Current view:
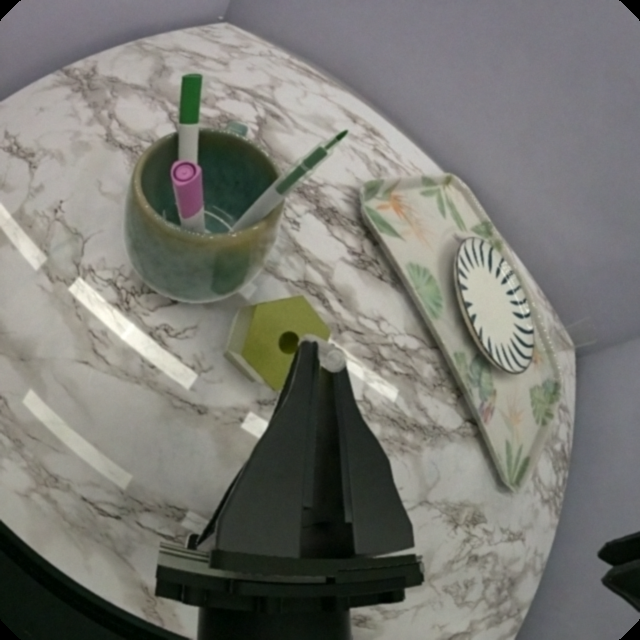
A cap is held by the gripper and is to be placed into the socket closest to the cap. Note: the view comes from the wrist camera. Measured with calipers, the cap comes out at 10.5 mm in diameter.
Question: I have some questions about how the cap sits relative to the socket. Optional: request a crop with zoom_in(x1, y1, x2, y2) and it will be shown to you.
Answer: zoom_in(240, 270, 400, 430)
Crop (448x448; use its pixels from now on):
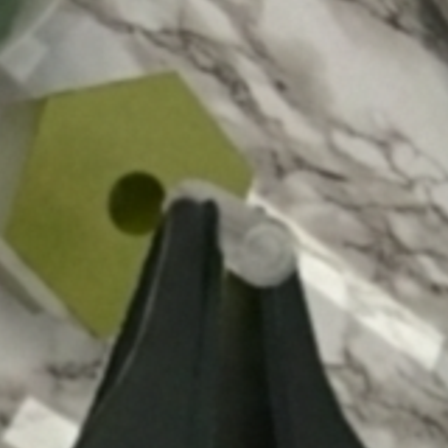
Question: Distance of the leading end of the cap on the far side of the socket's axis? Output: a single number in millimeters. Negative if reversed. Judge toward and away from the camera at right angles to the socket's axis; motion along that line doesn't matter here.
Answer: -5
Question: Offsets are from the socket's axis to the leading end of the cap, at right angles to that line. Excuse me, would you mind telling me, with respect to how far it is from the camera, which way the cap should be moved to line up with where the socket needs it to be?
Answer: Farther from the camera
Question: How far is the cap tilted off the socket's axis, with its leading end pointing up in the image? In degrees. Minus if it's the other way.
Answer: 6
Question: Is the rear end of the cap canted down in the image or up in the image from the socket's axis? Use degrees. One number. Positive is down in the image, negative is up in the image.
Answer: 6
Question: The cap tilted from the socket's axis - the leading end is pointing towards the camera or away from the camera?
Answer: Away
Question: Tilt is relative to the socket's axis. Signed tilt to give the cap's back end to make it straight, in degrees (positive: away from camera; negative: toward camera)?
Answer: +13°
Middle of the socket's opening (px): (138, 203)
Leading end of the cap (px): (192, 208)
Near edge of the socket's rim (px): (107, 199)
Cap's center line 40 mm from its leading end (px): (266, 251)
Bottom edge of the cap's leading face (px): (186, 238)
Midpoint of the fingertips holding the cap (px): (195, 272)
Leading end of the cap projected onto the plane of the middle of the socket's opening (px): (117, 197)
